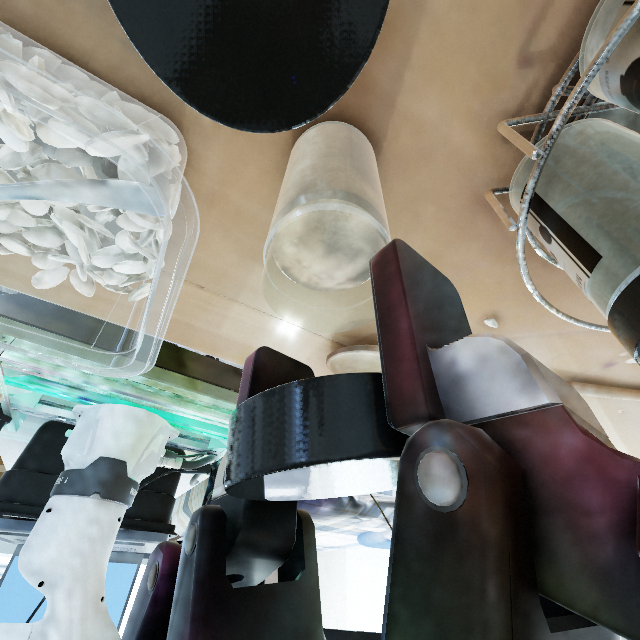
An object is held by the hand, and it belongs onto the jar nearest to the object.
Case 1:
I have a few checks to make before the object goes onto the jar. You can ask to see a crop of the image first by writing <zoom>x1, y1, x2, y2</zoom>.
<zoom>190, 140, 560, 510</zoom>
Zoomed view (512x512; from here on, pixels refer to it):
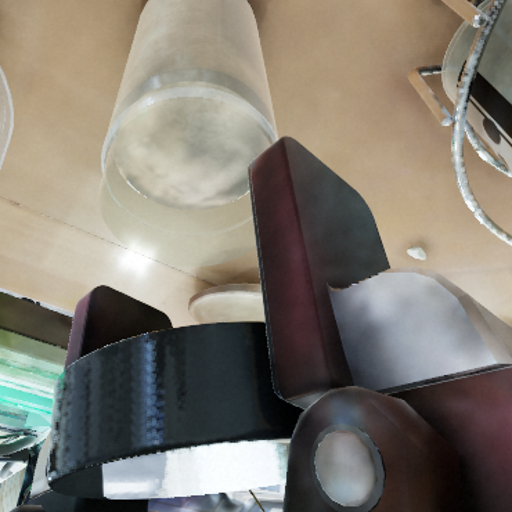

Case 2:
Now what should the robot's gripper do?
Tilt the object's rear end 7 deg to the left and 7 deg nearer to the camera, pivoting on its leading end. Shift the object 3 mm to the left. Then guide it straight on.
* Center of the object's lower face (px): (203, 385)
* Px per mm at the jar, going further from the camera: 3.4
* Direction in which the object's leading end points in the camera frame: [-0.09, -0.81, 0.58]
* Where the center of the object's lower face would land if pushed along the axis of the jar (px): (204, 211)
